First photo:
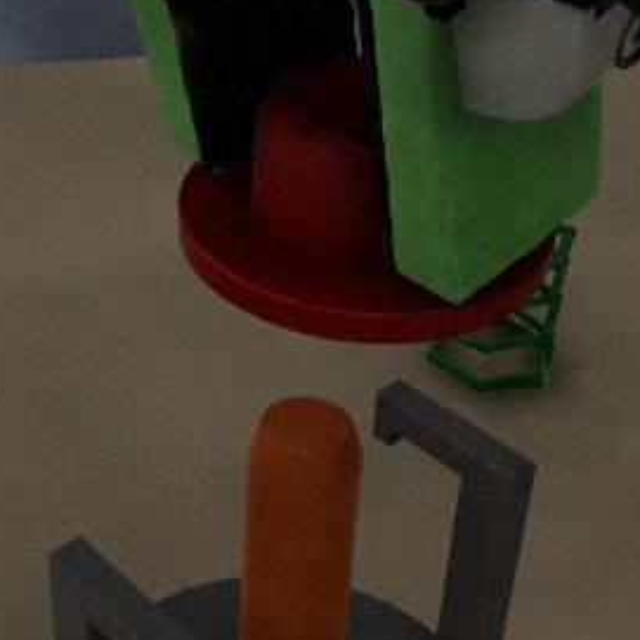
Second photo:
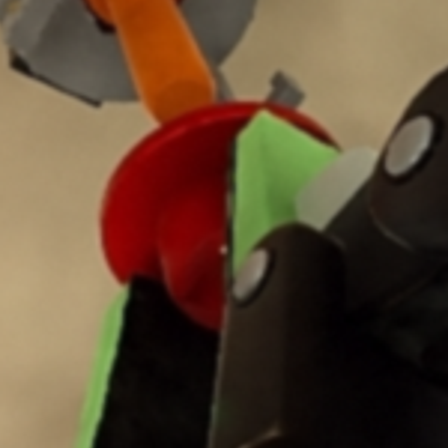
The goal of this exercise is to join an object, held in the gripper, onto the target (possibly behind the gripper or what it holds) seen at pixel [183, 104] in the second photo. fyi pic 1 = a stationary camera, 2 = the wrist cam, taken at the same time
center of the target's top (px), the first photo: (306, 424)
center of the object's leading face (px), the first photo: (361, 231)
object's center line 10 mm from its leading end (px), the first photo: (369, 152)
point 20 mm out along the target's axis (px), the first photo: (316, 284)
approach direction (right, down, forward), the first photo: [0.01, 0.85, 0.53]
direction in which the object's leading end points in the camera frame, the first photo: [0.02, 0.83, 0.56]
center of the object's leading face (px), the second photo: (229, 210)
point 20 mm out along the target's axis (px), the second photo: (209, 166)
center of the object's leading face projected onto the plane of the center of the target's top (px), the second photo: (192, 124)
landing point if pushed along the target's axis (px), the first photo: (344, 421)

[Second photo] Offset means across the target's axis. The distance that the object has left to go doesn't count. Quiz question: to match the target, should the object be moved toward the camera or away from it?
Toward it

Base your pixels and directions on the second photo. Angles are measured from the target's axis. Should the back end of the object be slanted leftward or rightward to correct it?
It should be slanted rightward.

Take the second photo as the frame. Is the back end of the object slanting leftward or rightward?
It slants leftward.

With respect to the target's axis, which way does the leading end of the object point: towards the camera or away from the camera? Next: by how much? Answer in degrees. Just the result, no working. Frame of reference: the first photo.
2 deg away

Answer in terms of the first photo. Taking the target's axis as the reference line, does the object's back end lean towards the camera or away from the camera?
towards
